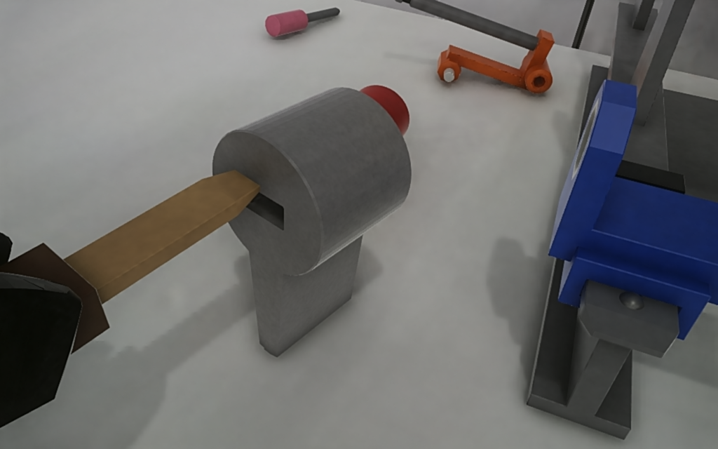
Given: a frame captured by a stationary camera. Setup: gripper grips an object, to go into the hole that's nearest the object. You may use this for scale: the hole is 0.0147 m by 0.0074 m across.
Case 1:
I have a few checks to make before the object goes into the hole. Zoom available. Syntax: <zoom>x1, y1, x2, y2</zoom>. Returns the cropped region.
<zoom>80, 10, 370, 300</zoom>
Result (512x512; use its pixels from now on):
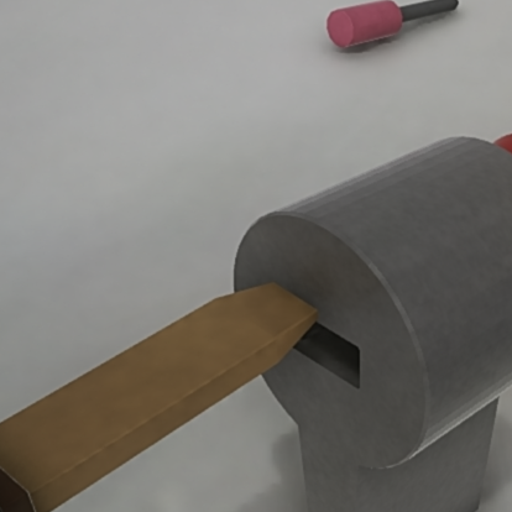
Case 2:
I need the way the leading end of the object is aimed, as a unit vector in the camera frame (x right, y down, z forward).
[0.63, -0.50, 0.59]
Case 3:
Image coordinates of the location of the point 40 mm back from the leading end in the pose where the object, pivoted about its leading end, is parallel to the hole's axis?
x=29, y=435
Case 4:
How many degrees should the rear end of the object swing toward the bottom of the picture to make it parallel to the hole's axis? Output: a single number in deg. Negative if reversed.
-4
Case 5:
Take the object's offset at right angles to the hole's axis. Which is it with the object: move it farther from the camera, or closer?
Move it farther from the camera, 3.2 mm.
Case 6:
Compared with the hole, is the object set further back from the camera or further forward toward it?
Further forward
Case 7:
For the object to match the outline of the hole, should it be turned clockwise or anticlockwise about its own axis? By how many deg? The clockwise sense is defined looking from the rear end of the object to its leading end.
Anticlockwise, 3°
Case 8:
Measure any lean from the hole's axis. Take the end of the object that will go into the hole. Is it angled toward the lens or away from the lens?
Toward the lens
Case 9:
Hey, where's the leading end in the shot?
x=296, y=299
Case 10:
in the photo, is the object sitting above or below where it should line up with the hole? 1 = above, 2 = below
1
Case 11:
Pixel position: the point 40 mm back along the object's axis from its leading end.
x=38, y=458
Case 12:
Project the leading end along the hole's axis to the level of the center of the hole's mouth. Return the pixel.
x=308, y=293
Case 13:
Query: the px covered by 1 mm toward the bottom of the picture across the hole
7.0
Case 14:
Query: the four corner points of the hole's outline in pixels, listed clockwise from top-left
x=287, y=304, x=360, y=348, x=359, y=390, x=289, y=345
